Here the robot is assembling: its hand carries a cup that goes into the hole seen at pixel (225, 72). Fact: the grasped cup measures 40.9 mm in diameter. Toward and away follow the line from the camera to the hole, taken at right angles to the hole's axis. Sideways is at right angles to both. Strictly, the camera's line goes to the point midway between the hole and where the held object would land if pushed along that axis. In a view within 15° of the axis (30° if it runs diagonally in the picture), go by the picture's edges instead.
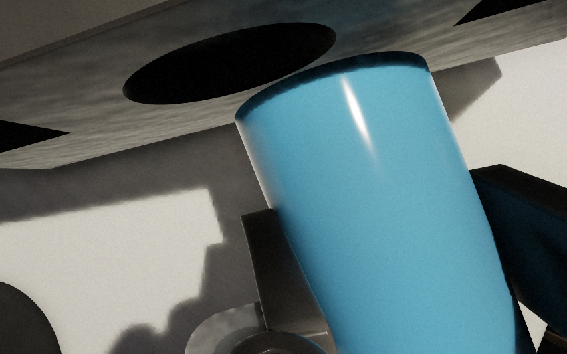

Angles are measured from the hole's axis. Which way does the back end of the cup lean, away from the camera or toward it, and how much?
Toward the camera, 7 degrees.

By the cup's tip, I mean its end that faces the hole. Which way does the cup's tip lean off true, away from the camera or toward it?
Away

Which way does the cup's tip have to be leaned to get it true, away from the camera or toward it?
Toward

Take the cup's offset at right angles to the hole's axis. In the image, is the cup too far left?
No

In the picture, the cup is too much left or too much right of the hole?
Too much right

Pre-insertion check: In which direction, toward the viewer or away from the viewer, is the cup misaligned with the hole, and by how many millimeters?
Away from the viewer, 21 mm

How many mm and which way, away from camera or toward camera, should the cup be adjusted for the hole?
21 mm toward the camera.

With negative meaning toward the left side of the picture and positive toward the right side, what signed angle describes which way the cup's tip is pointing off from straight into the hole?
-2°

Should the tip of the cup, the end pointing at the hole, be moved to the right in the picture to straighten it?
Yes

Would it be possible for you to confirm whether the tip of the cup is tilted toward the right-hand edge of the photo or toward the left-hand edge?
It is tilted toward the left-hand edge.
